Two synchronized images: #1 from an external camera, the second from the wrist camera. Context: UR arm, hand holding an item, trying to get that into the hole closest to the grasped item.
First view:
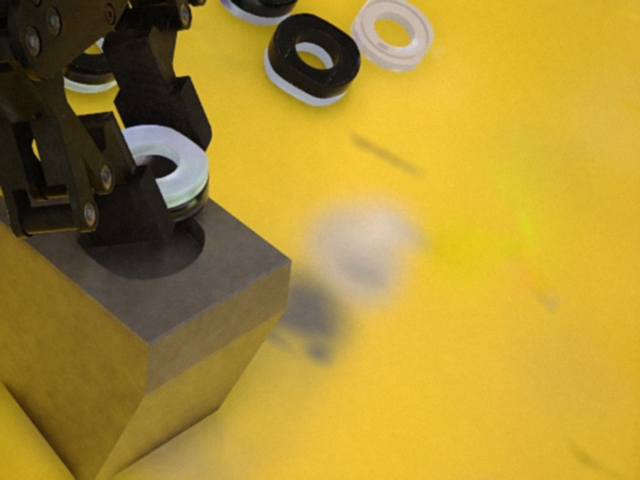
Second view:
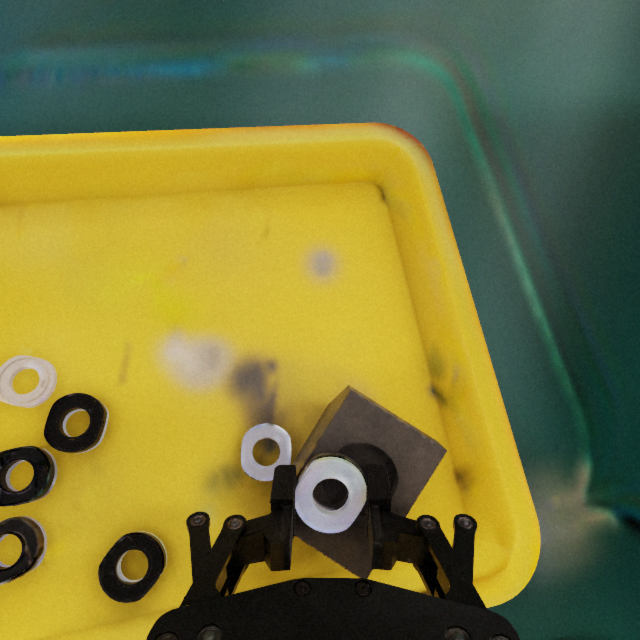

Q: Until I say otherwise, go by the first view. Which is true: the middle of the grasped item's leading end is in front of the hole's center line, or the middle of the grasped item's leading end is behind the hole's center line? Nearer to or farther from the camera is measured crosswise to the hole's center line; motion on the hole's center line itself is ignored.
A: Behind
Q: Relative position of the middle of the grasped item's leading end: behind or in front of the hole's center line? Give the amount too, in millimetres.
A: 11.4 mm behind
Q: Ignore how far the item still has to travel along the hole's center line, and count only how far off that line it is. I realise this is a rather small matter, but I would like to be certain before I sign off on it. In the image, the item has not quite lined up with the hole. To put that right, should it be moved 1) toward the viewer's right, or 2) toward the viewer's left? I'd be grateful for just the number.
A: 2
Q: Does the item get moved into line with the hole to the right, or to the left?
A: left
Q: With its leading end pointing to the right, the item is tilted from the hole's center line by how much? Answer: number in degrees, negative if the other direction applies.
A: +3
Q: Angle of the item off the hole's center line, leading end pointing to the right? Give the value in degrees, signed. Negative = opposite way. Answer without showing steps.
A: +3
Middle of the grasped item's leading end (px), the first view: x=151, y=192
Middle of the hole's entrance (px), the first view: x=140, y=234
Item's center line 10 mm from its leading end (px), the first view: x=150, y=160
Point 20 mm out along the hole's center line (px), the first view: x=143, y=169
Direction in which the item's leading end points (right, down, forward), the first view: [-0.04, 0.74, 0.67]
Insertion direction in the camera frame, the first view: [-0.09, 0.74, 0.67]
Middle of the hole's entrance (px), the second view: x=359, y=481
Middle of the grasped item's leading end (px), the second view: x=330, y=486
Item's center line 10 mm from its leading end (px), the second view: x=330, y=497
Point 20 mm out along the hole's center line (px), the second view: x=363, y=499
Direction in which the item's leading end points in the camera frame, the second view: [0.00, -0.03, 1.00]
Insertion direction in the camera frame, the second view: [0.01, 0.03, 1.00]
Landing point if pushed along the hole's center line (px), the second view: x=330, y=483
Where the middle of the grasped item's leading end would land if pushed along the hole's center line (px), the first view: x=150, y=203
